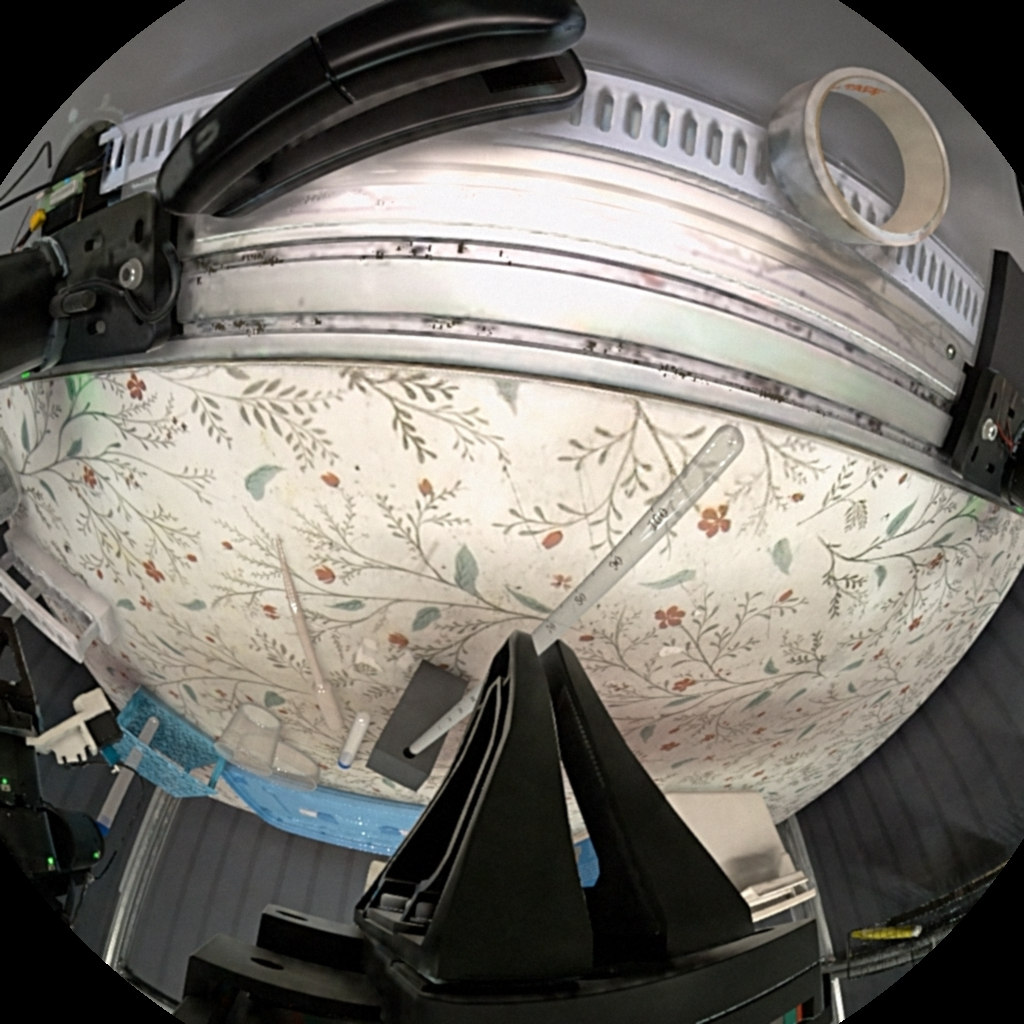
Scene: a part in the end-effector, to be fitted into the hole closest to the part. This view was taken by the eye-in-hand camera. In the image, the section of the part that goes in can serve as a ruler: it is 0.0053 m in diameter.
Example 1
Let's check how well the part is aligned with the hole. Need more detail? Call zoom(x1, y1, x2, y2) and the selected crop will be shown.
zoom(360, 690, 460, 790)
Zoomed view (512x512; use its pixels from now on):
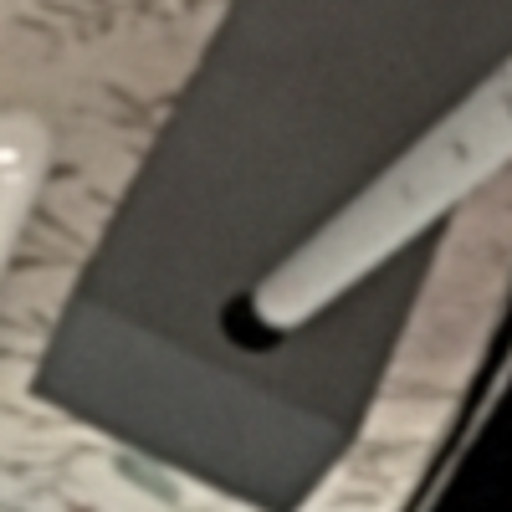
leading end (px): [277, 304]
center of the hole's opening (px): [253, 322]
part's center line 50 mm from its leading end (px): [419, 187]
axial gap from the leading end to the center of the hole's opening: 0.2 mm
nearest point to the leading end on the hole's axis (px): [253, 321]
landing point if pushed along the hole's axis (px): [276, 305]
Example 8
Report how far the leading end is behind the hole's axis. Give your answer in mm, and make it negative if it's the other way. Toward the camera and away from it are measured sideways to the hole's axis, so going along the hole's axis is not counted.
+3.1
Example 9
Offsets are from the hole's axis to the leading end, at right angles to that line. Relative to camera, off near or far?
Far
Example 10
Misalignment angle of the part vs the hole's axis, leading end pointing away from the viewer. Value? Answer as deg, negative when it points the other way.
+11.0
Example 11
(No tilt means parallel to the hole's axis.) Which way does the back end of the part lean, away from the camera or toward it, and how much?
Toward the camera, 11.0 degrees.
